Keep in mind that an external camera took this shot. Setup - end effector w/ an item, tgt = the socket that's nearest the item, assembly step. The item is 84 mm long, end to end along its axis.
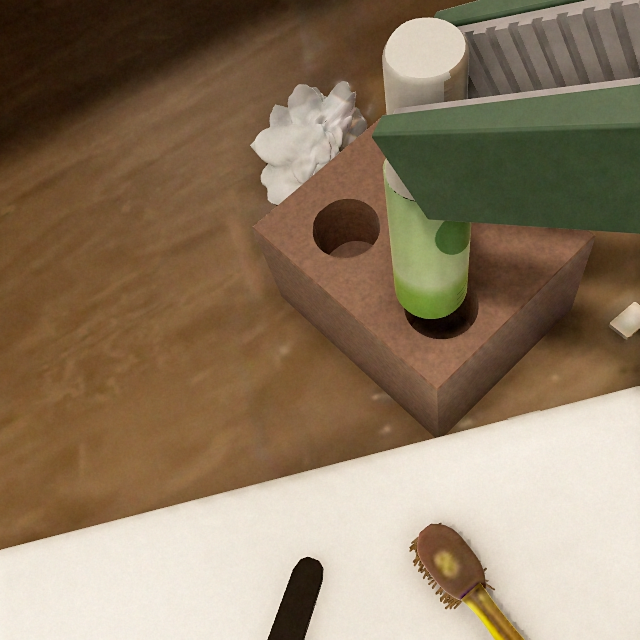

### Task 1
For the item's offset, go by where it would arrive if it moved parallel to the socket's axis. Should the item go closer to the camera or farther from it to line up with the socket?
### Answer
Closer
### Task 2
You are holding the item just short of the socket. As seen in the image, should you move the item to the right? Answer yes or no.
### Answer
Yes
